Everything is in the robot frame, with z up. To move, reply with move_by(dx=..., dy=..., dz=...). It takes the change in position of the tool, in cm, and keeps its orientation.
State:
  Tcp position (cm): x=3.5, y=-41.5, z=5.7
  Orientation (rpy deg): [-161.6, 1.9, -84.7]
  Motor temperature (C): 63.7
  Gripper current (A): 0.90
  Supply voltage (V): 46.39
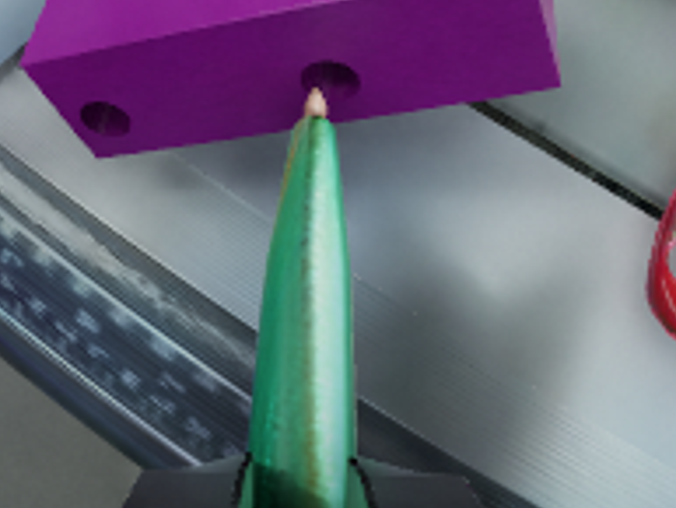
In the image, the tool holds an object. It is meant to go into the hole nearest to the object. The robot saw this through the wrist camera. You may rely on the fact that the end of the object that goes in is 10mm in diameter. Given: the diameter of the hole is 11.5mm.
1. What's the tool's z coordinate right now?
5.7 cm
